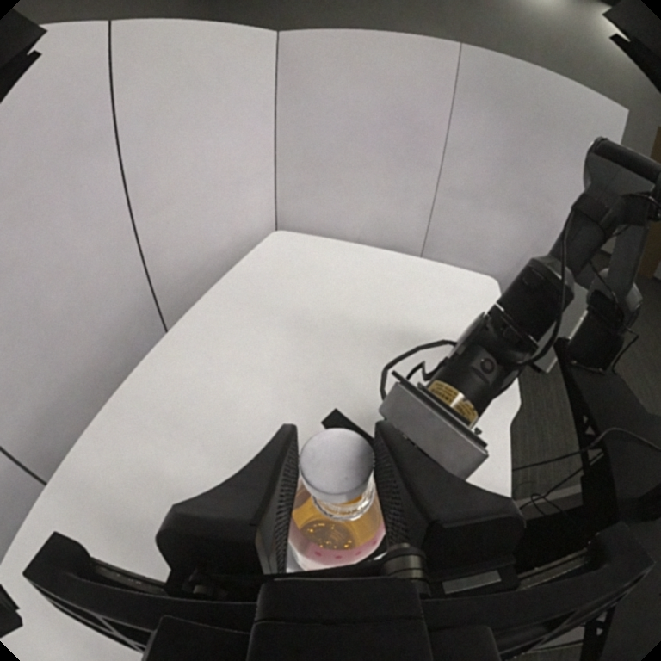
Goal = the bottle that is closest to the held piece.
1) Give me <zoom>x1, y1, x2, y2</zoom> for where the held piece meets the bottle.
<zoom>260, 410, 380, 530</zoom>
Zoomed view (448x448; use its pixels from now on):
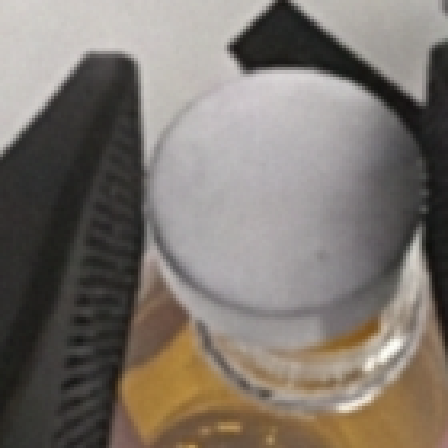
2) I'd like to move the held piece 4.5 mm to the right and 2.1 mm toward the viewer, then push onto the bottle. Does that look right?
Not yet. Tilt the held piece's top 6° to the right, pivoting on its bottom. Then make that move, and slide it straight on.
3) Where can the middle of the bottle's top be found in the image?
(316, 267)
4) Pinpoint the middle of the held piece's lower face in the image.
(286, 228)
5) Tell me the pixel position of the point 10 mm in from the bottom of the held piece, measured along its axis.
(284, 192)
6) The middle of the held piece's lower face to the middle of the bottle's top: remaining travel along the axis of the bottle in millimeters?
4.8 mm
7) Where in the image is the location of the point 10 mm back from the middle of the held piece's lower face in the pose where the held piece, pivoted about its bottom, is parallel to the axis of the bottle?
(293, 194)
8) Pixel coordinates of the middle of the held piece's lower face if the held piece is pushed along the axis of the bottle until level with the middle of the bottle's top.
(283, 243)
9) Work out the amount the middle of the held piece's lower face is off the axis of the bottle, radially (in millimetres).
4.9
